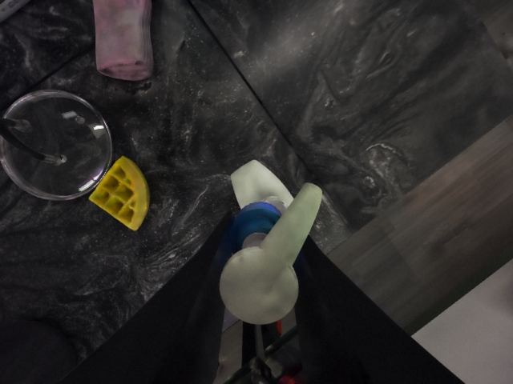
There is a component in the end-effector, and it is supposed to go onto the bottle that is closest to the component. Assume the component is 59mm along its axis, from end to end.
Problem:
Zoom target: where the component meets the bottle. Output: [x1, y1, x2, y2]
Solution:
[160, 180, 320, 340]
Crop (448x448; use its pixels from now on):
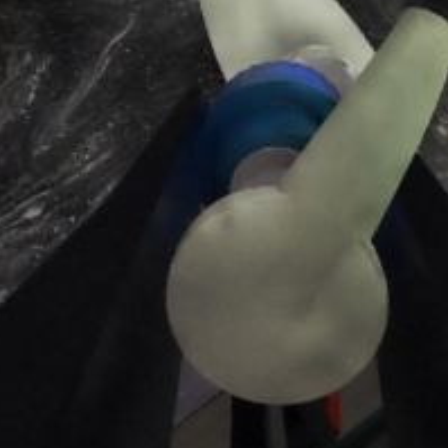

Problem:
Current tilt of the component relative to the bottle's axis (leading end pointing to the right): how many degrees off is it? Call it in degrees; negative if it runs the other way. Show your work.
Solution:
Leading end at (279, 129)
50 mm back along its center line: (278, 255)
If it were straight, that would be at (306, 232)
The difference has a component of 28.4 px to the left
At about 8.65 px/mm, that's 28.4 / 8.65 = 3.3 mm
Its rear end leans asin(3.3 / 50) = 4° that way, so its leading end points to the right
So: 4

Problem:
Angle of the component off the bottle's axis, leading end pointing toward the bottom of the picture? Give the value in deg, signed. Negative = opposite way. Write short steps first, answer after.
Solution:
Leading end at (279, 129)
50 mm back along its center line: (278, 255)
If it were straight, that would be at (306, 232)
The difference has a component of 22.6 px toward the bottom of the picture
At about 8.43 px/mm, that's 22.6 / 8.43 = 2.7 mm
Its rear end leans asin(2.7 / 50) = 3° that way, so its leading end points toward the top of the picture
So: -3

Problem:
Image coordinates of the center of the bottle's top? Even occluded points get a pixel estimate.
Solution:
(319, 95)

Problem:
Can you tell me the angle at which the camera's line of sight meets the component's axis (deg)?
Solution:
17°

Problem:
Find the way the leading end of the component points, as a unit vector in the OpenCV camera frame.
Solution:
[0.02, -0.10, 0.99]

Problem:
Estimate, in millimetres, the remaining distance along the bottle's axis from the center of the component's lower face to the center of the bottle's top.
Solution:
Can't tell exactly when looking along the axis: roughly 26 to 42 mm. A look from the side would settle it.

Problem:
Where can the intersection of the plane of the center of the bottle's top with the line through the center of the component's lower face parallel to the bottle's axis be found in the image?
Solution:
(271, 100)
